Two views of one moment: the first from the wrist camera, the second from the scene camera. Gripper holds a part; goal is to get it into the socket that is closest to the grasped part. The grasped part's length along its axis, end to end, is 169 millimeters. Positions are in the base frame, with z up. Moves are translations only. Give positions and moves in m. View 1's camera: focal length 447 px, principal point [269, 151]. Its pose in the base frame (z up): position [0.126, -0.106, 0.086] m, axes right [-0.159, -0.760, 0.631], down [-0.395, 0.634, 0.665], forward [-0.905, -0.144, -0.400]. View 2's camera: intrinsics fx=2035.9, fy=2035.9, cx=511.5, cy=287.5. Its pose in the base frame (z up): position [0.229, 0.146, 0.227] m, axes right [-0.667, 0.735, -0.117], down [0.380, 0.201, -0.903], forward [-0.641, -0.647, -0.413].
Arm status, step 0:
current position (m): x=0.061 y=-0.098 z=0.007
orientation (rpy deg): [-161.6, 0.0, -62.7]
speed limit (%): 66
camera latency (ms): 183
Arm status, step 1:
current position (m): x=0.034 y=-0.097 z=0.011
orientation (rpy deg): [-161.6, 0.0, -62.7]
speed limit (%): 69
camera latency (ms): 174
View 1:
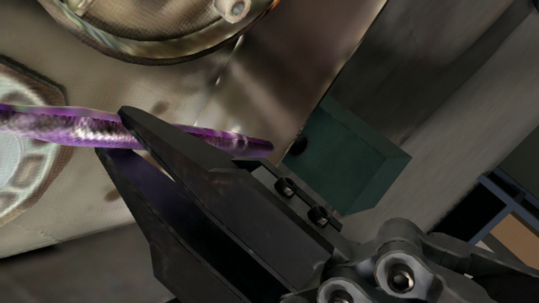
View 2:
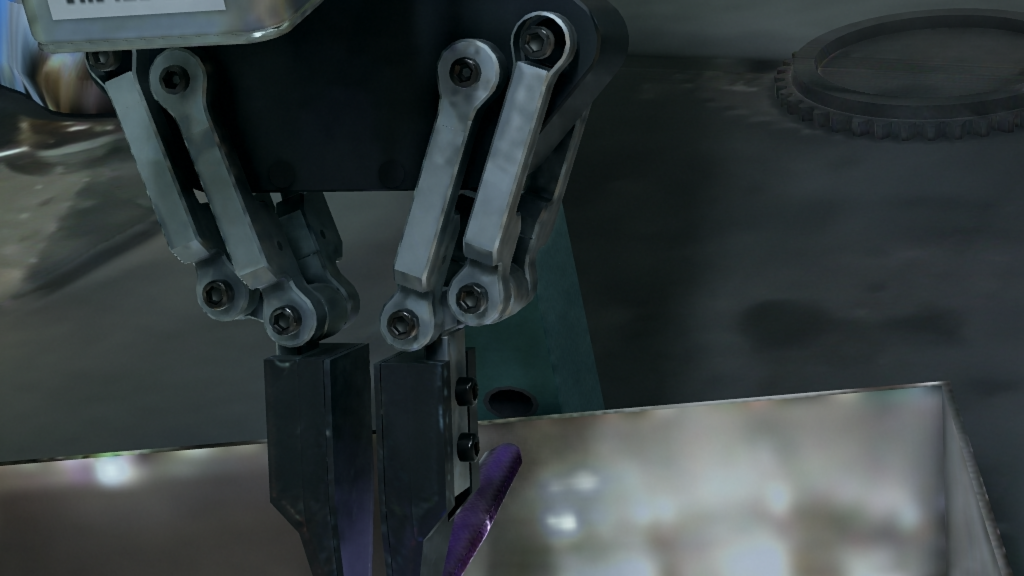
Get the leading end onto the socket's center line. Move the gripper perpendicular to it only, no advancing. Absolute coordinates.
x=0.036 y=-0.100 z=0.012
